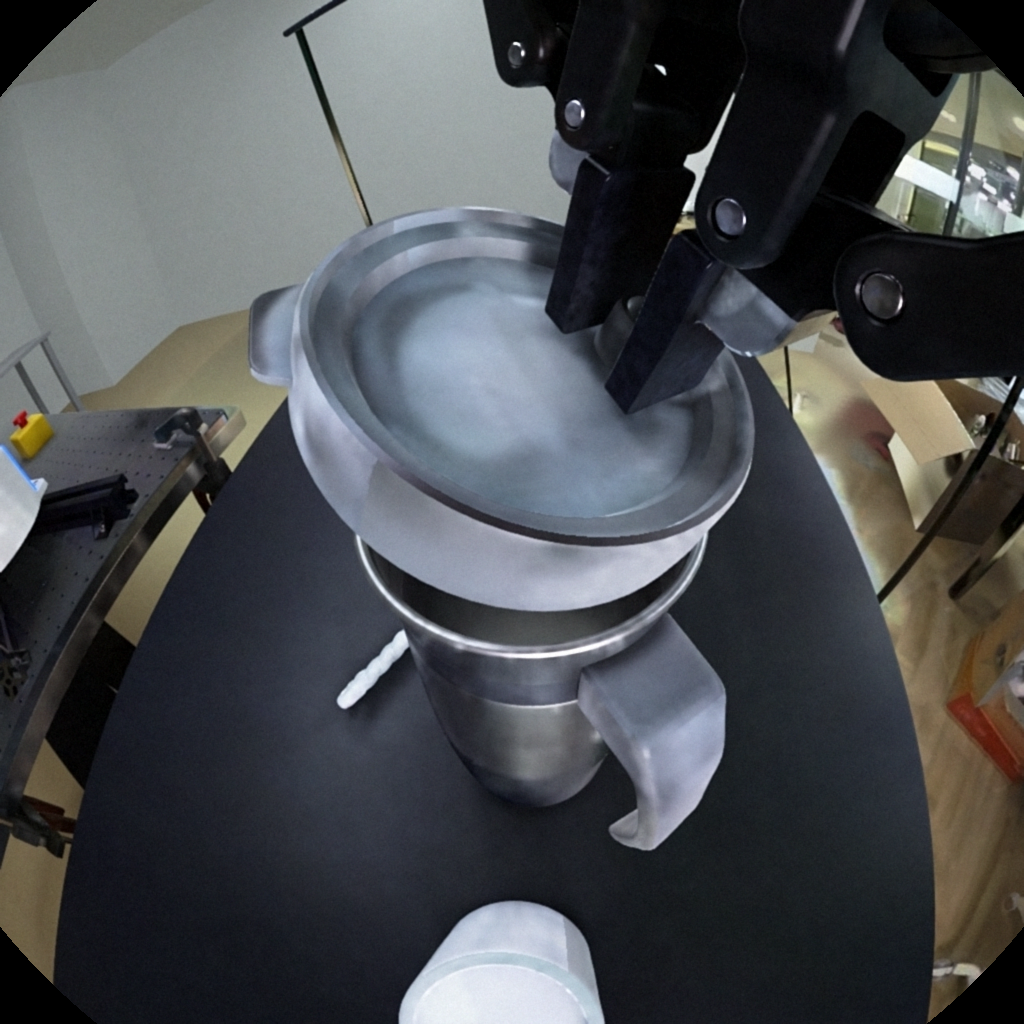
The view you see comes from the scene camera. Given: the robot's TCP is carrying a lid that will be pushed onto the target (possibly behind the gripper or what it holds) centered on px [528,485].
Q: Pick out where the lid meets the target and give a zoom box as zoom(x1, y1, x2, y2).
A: zoom(170, 240, 770, 840)
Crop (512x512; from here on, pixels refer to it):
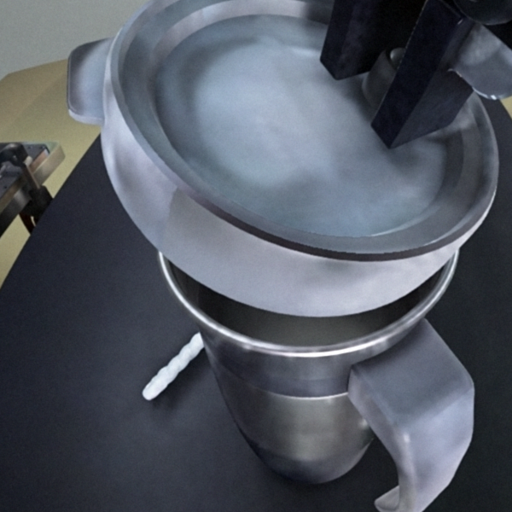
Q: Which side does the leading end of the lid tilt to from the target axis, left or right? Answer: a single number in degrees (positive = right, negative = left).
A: -18
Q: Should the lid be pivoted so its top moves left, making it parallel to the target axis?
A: yes
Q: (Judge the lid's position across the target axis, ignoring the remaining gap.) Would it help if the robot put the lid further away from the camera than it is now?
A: No
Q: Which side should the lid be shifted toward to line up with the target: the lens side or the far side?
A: the lens side
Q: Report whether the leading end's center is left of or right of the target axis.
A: left
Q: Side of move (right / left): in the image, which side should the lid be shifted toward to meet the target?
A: Right
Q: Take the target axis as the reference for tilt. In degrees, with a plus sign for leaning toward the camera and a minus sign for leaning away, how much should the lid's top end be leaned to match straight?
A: -15°
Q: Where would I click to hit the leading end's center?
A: [300, 128]
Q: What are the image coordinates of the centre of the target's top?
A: [305, 209]
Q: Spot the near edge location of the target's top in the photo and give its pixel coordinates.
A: [310, 357]
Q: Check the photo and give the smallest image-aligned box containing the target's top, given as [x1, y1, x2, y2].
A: [154, 125, 460, 354]
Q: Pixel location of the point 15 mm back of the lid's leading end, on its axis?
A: [319, 84]
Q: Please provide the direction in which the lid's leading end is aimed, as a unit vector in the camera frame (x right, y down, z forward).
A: [-0.27, 0.45, 0.85]
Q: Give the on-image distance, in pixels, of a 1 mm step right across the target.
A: 3.7
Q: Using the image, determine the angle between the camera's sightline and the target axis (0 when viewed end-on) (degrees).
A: 46
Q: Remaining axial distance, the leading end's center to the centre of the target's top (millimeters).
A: 20.6 mm
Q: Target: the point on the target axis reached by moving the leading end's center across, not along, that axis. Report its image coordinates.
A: [303, 145]
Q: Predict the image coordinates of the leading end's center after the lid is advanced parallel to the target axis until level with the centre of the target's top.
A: [302, 190]
